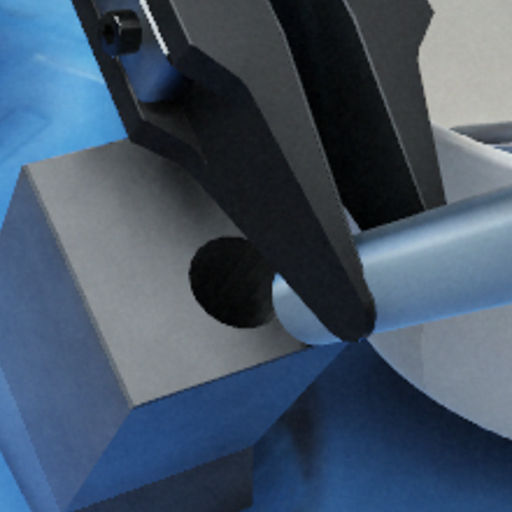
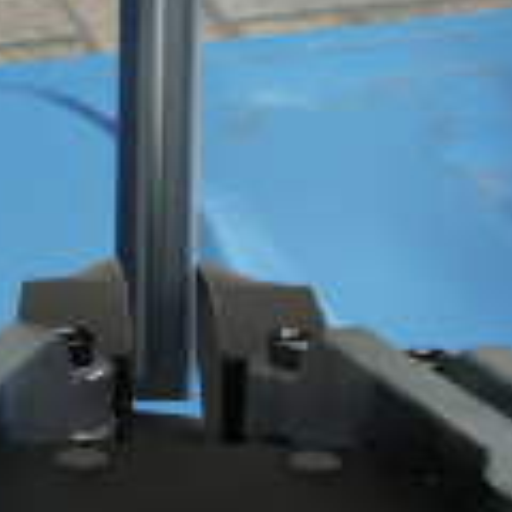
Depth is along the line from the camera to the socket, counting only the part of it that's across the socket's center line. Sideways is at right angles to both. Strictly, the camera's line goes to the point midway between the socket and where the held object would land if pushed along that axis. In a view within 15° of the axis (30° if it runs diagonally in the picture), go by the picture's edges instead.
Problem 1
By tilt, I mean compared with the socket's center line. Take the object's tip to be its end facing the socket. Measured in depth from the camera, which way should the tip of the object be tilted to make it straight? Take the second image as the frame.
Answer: Away from the camera
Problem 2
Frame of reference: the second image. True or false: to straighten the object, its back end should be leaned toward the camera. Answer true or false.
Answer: true
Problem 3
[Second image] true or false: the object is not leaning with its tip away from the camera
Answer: true
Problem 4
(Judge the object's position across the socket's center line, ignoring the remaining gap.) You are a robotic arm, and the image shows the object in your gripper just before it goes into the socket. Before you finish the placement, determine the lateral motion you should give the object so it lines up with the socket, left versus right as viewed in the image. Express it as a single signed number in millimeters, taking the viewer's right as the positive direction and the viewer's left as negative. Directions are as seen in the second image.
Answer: +7 mm
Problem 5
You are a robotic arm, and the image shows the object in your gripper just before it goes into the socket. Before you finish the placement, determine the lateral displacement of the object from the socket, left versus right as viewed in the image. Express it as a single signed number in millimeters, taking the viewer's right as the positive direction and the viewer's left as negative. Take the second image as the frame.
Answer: -7 mm
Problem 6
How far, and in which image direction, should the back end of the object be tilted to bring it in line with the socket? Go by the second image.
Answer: 8.2° to the right
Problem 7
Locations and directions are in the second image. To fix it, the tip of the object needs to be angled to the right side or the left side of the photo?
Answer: It needs to be angled to the left side.
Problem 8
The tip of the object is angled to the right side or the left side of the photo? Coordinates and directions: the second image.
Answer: It is angled to the right side.
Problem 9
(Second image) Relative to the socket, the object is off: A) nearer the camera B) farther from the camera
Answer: B
